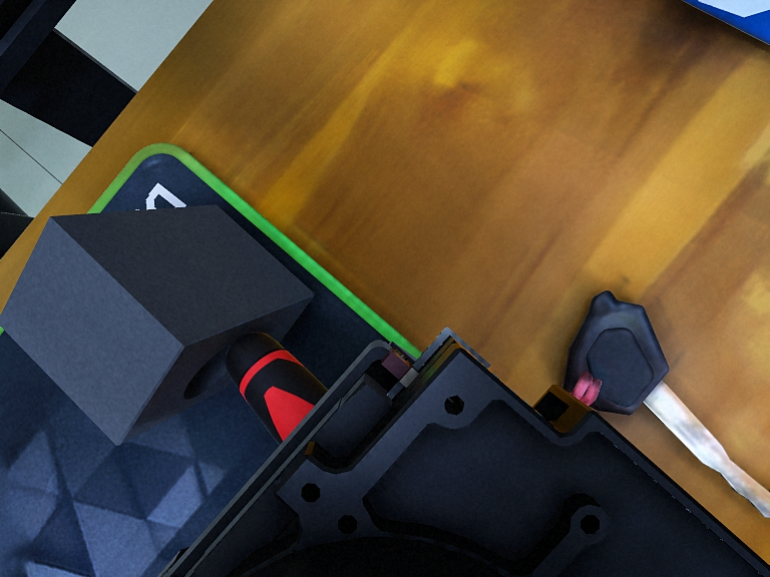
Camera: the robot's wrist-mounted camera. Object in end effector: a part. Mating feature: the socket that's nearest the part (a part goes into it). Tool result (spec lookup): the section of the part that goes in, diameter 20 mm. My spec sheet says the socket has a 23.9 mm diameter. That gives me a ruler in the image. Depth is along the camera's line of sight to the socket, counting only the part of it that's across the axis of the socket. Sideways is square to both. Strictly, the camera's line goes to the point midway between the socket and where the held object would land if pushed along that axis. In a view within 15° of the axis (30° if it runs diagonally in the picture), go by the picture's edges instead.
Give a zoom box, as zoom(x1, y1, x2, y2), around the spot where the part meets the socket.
zoom(140, 240, 360, 460)
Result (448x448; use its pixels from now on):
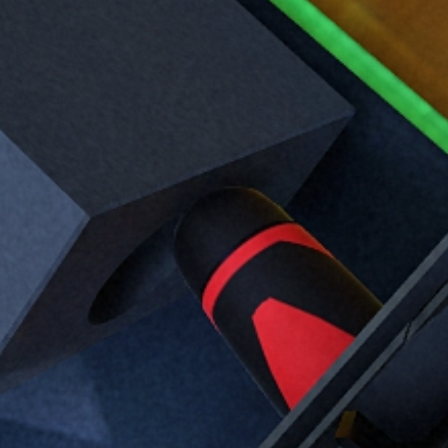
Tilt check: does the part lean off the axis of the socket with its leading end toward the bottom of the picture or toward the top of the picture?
Up
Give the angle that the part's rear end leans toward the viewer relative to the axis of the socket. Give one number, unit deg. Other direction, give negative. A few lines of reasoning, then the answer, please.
If it were straight, the part would be seen about 75° from end-on
It's seen about 61° from end-on
Its rear end leans 75 - 61 = 14° toward the viewer, so its leading end points away from the viewer
Answer: 14
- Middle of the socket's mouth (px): (151, 264)
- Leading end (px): (203, 211)
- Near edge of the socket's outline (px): (133, 250)
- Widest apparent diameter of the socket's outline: 167 px
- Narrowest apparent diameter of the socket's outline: 42 px
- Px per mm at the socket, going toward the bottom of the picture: 7.0
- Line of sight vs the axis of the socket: 75°
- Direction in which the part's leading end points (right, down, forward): [-0.67, -0.63, 0.39]
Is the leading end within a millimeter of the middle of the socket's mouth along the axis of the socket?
Yes
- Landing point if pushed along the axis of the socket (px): (199, 207)
